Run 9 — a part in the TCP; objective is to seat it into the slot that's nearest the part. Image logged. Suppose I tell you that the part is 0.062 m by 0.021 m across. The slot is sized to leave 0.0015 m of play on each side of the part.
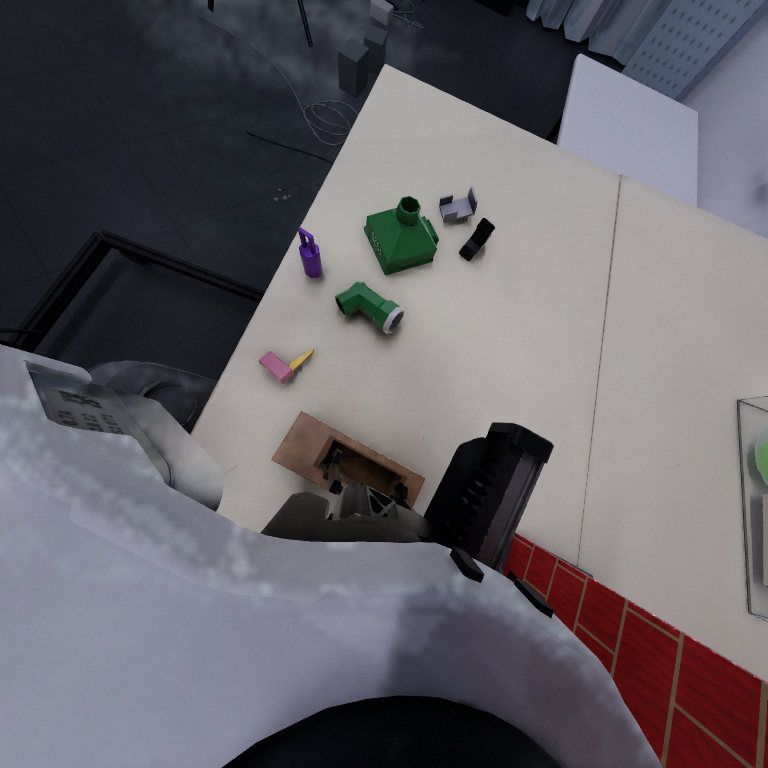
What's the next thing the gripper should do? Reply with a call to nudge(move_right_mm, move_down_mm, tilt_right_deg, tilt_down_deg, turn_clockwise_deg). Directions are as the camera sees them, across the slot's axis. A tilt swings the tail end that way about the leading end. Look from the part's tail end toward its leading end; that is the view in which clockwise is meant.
nudge(-2.0, -3.0, -6, -8, 0)

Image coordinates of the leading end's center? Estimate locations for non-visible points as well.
(364, 476)

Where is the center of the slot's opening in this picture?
(361, 471)

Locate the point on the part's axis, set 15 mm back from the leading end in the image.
(367, 483)

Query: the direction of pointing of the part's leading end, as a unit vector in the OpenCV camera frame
[-0.24, 0.05, 0.97]

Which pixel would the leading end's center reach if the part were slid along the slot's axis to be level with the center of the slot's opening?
(363, 475)

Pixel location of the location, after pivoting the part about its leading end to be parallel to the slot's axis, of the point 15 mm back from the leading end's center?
(365, 480)
